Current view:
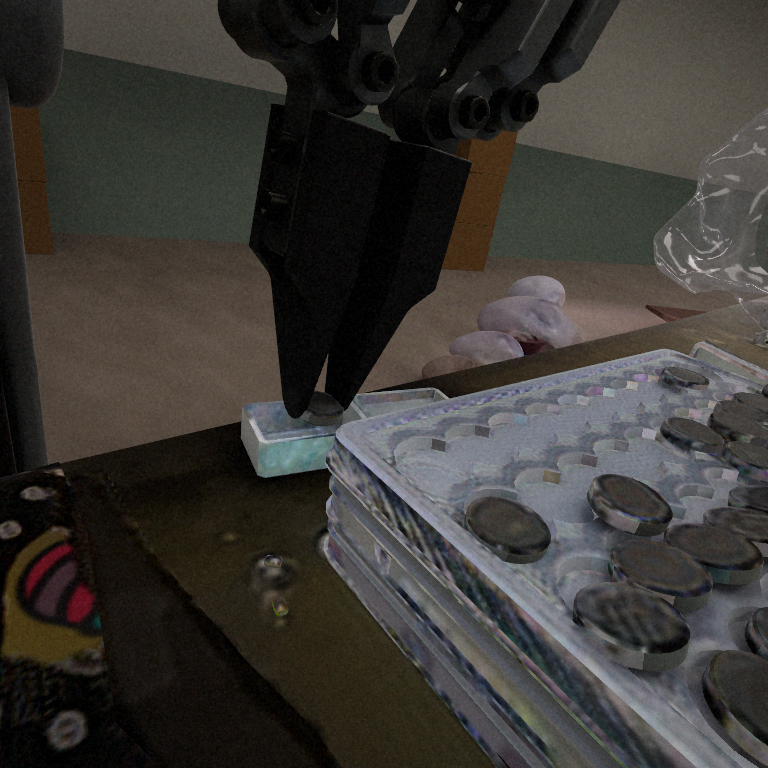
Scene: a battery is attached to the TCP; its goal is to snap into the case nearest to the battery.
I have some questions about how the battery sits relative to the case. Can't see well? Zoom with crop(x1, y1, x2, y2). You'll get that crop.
crop(190, 270, 410, 490)
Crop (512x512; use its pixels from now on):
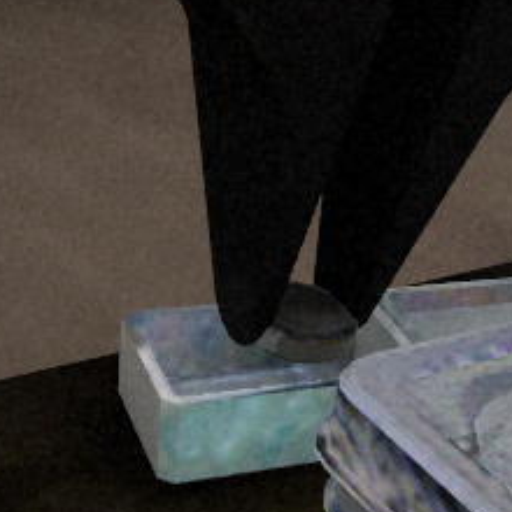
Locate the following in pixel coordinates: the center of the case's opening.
(276, 342)
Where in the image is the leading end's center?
(294, 335)
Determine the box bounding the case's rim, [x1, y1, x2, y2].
[133, 296, 420, 398]
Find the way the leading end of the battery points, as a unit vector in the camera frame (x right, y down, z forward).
[-0.30, 0.86, 0.42]
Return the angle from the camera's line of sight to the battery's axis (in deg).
60 degrees
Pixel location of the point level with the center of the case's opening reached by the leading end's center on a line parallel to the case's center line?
(292, 352)
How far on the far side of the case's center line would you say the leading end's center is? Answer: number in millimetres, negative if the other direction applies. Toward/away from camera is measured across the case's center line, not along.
-2
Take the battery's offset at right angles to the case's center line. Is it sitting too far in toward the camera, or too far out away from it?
Too far in toward the camera
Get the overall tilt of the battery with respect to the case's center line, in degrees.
8 degrees
